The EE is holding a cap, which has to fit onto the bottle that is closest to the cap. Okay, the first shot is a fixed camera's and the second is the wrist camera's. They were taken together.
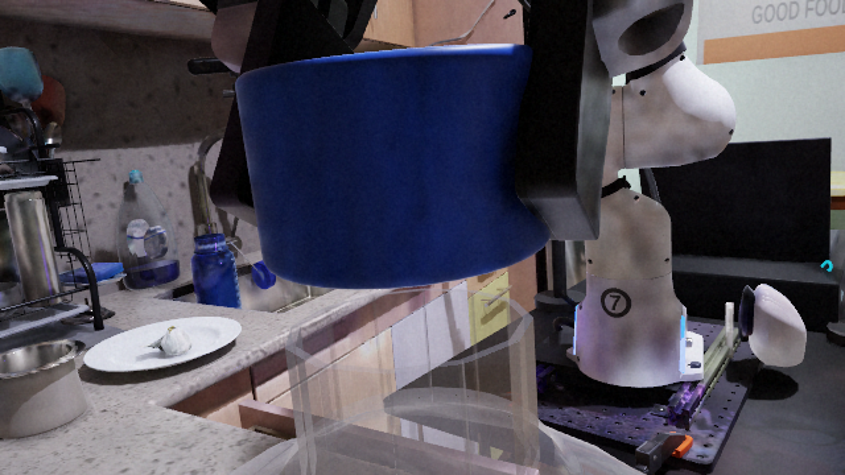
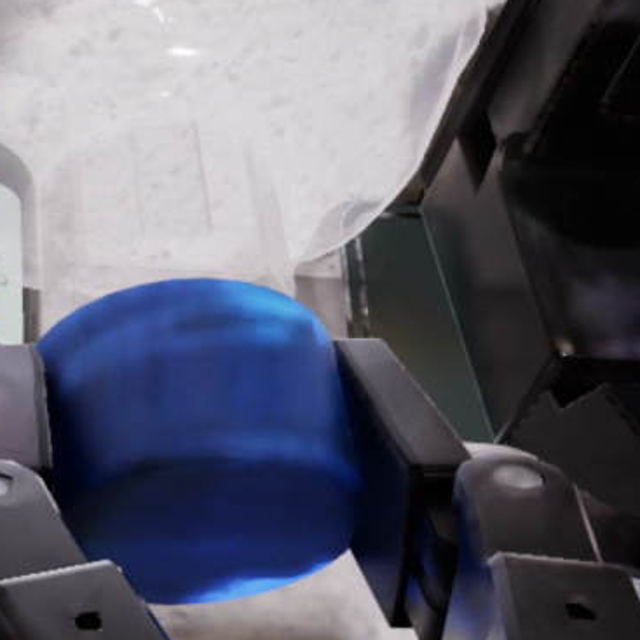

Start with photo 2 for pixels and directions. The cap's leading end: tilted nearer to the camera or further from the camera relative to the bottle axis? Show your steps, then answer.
Leading end at (175, 368)
20 mm back along its center line: (191, 497)
If it were straight, that would be at (190, 492)
The difference has a component of 4.7 px further from the camera
At about 4.07 px/mm, that's 4.7 / 4.07 = 1.2 mm
Its back end leans asin(1.2 / 20) = 3° that way, so its leading end points nearer to the camera
Answer: nearer

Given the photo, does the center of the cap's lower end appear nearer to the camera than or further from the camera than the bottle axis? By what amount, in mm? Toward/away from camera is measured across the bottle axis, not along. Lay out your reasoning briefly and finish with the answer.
Photo 2: leading end at (175, 368), bottle at (168, 317)
Photo 1: leading end at (408, 245), bottle at (408, 322)
Let g be the gap along the axis, d the offset away from photo 2's camera, and s the offset to the right in photo 2
s ≈ 0.2 mm
In photo 2 it looks 7.1 mm out along the axis: 0.77 g + 0.63 d = 7.1
In photo 1 it looks 11.3 mm out along the axis: 0.95 g - 0.31 d - 0.09 s = 11.3
Solving: g = 11.1 mm, d = -2.4 mm
Answer: 2.4 mm nearer

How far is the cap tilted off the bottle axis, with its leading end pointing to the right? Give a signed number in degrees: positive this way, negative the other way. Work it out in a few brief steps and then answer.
Leading end at (175, 368)
20 mm back along its center line: (191, 497)
If it were straight, that would be at (190, 492)
The difference has a component of 0.1 px to the right
At about 7.88 px/mm, that's 0.1 / 7.88 = 0.0 mm
Its back end leans asin(0.0 / 20) = 0° that way
Answer: 0
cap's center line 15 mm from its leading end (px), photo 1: (398, 144)
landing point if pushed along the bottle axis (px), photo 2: (168, 306)
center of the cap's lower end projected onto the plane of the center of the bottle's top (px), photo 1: (414, 316)
